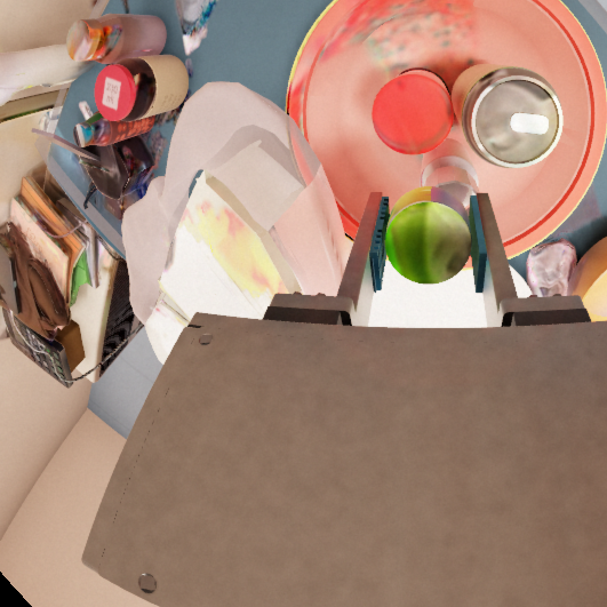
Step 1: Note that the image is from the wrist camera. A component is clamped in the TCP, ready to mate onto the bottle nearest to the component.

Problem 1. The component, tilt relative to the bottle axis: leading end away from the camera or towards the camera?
away
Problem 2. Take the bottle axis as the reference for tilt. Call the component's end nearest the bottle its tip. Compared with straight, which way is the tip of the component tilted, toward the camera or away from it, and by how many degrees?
Away from the camera, 11°
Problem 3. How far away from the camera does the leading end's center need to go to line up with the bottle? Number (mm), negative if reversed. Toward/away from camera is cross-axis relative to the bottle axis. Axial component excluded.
+0.8
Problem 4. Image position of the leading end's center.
(429, 226)
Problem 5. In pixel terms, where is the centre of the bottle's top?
(452, 210)
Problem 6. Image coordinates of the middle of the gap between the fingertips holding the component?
(429, 213)
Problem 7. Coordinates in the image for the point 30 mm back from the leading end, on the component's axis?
(428, 242)
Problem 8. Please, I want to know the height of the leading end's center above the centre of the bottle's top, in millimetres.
21.6 mm
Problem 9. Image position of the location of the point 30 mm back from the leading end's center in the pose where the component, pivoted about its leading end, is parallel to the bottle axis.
(428, 254)
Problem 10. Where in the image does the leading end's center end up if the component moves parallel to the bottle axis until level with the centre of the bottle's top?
(429, 210)
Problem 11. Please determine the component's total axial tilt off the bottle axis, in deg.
11 deg
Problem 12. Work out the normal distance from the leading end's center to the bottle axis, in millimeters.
12.8 mm
